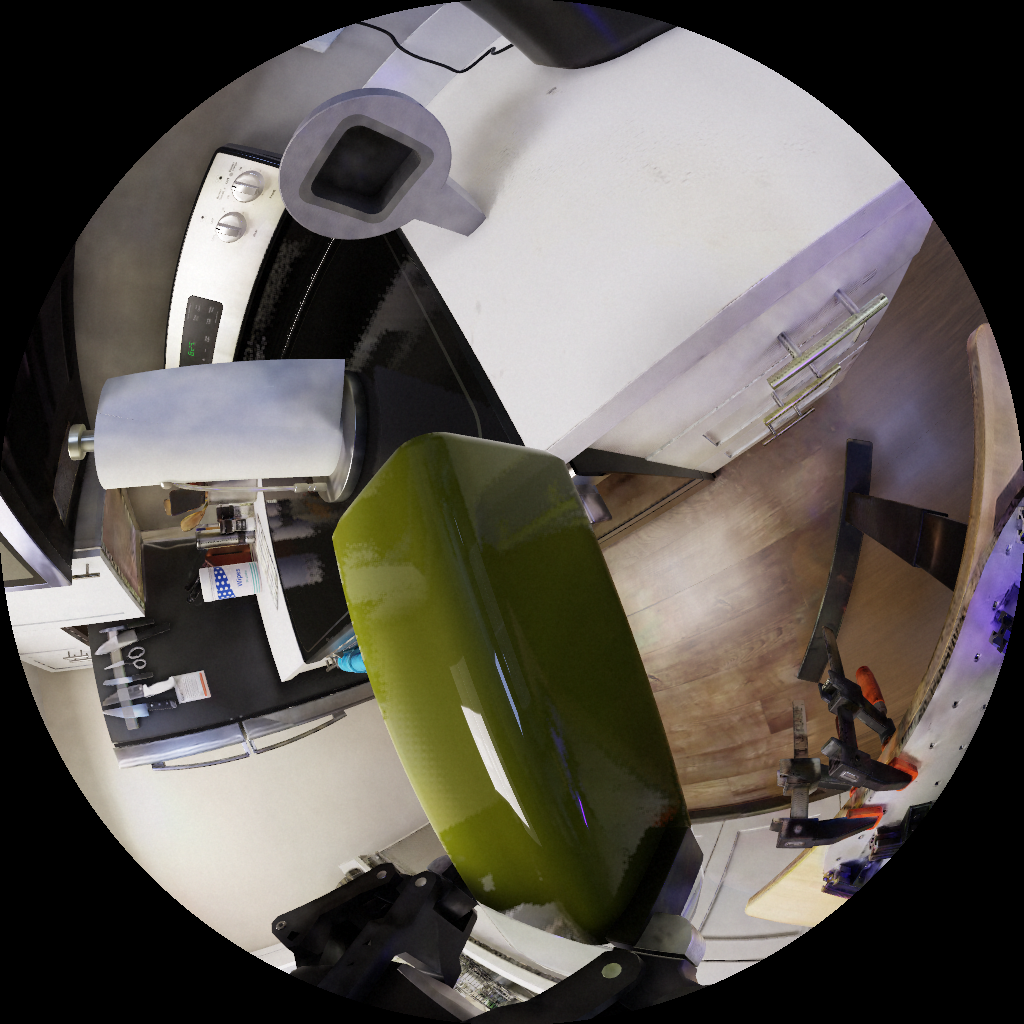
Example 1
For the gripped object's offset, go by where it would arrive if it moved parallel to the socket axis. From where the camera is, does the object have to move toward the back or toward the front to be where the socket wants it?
front
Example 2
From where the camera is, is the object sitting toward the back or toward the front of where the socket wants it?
back
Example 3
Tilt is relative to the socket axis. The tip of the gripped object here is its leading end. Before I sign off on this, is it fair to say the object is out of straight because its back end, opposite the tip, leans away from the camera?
No
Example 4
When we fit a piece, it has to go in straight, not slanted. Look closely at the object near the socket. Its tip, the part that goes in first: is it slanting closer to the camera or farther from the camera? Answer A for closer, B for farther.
B
